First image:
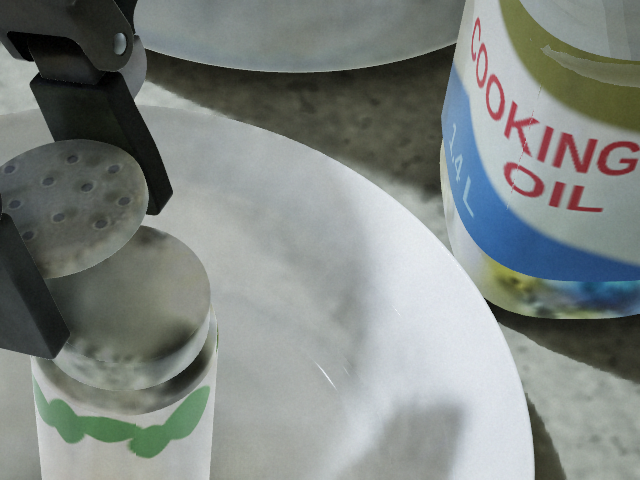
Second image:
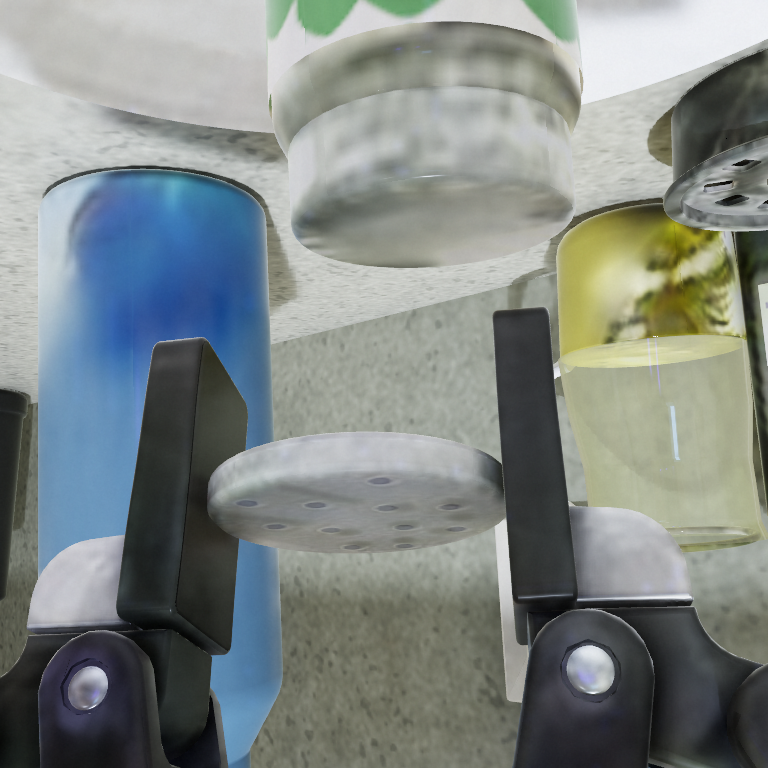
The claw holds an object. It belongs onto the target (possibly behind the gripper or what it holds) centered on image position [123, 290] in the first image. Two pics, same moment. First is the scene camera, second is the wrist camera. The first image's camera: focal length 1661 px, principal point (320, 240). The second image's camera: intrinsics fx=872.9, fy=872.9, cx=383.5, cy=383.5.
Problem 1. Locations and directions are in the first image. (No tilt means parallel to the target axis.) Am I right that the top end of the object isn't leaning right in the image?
Yes
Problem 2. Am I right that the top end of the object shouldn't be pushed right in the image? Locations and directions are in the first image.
No
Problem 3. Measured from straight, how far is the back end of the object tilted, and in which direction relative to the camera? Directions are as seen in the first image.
10°, away from the camera
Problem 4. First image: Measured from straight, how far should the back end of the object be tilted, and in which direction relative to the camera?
10°, toward the camera
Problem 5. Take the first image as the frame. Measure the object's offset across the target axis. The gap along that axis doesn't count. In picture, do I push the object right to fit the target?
Yes
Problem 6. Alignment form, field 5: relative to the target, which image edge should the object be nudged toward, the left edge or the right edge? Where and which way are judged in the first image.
Right edge
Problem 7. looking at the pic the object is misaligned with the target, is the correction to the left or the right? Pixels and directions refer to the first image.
to the right
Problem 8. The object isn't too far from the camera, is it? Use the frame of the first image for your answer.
No, it isn't.
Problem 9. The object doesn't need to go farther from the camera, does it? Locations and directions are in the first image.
Yes, it does.
